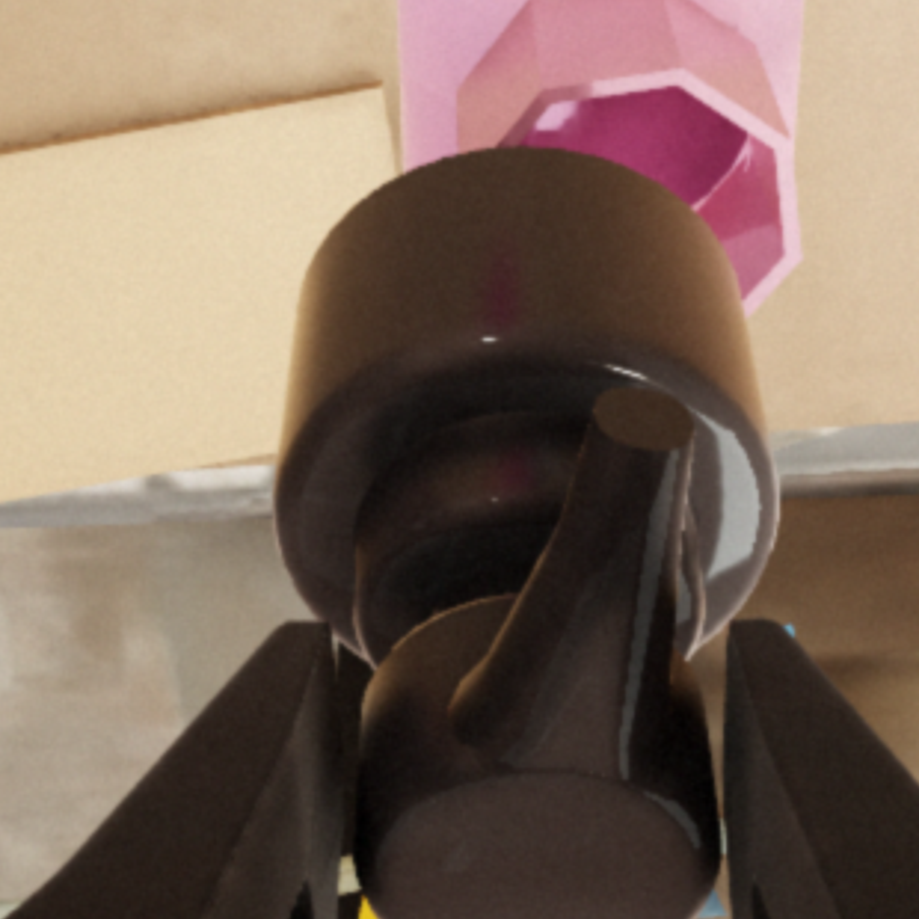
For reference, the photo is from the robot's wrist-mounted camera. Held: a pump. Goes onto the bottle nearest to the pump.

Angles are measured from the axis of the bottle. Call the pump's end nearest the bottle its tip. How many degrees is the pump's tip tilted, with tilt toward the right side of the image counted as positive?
2°
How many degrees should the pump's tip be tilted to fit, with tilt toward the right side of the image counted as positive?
-2°
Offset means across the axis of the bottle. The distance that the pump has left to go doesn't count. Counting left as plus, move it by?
-10.2 mm
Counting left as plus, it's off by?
10.2 mm
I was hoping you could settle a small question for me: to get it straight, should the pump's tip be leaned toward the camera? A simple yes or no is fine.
No
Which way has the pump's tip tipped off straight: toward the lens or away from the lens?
Toward the lens, by 5°.
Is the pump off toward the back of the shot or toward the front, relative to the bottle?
Toward the back
